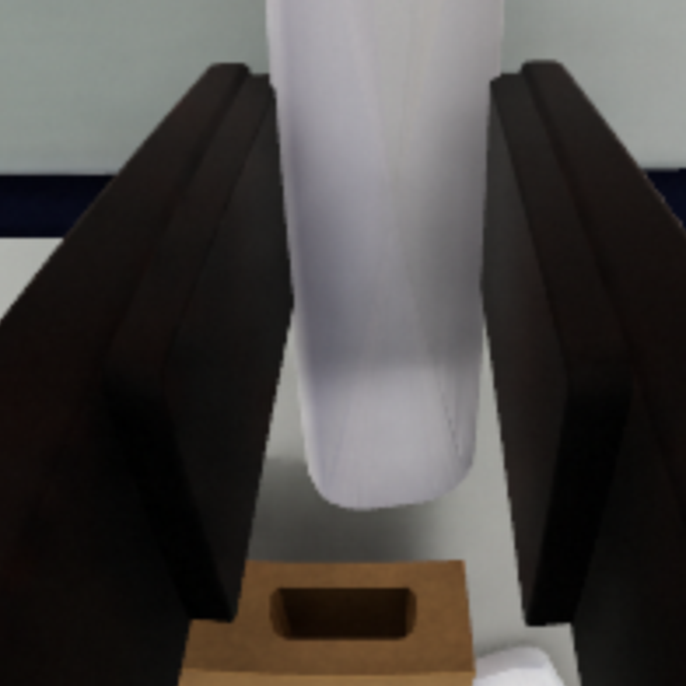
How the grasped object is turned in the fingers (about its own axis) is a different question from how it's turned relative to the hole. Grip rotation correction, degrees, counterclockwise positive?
-10°
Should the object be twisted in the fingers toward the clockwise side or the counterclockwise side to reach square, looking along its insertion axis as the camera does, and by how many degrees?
the clockwise side, 10 degrees
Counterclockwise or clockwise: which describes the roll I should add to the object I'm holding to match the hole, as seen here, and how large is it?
Clockwise, 7°.
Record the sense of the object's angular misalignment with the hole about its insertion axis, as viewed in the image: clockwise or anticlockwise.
anticlockwise
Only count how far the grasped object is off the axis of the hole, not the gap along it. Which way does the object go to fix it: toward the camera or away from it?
Toward the camera, 4.2 mm.
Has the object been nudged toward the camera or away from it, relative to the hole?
Away from it
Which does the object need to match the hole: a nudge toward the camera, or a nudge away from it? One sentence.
It needs a nudge toward the camera.
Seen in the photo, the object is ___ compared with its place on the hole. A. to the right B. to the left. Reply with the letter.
A
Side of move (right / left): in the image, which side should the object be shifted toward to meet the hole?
Left
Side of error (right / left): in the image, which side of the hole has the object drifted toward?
Right
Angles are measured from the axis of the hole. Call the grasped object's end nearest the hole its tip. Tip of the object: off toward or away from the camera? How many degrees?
Toward, 7°
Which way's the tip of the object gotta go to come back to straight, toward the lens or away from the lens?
Away
